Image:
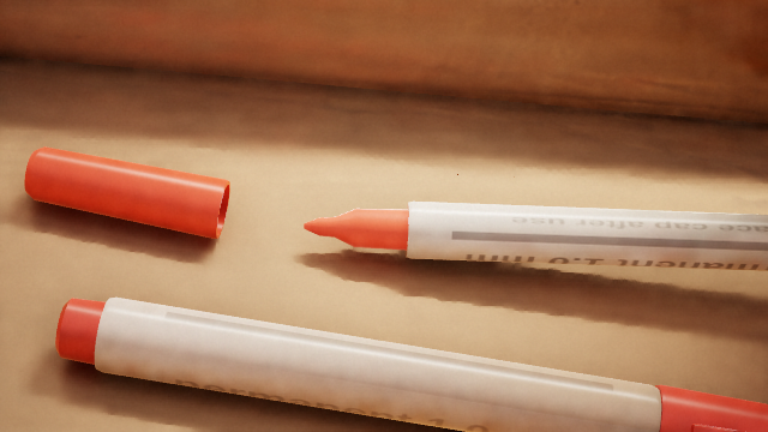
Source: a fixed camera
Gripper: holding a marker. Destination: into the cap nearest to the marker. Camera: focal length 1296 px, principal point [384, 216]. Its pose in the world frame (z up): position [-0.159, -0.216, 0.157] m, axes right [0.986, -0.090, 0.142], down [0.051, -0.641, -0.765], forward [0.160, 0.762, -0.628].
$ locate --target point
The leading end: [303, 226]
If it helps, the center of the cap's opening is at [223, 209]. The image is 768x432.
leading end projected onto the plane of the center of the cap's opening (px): [223, 210]
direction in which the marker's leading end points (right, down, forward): [-1.00, -0.04, -0.05]
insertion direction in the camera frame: [-0.98, -0.20, 0.01]
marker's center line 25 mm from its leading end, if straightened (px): [430, 251]
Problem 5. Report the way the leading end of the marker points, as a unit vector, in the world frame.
[-0.99, 0.07, -0.08]
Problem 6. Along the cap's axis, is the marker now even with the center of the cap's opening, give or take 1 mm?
no
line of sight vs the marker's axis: 90 deg
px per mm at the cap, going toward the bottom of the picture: 5.1
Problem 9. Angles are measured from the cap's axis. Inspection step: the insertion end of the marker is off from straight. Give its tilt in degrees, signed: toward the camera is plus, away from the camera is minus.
4°
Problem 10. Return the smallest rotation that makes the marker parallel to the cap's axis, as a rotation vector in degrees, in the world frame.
[1, 5, -9]
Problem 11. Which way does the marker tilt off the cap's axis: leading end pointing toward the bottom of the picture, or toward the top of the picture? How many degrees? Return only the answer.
9 deg down
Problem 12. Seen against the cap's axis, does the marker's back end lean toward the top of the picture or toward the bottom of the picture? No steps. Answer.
up
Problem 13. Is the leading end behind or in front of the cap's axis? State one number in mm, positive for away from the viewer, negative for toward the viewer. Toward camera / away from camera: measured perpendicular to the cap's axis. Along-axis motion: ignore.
0.4
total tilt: 10 deg
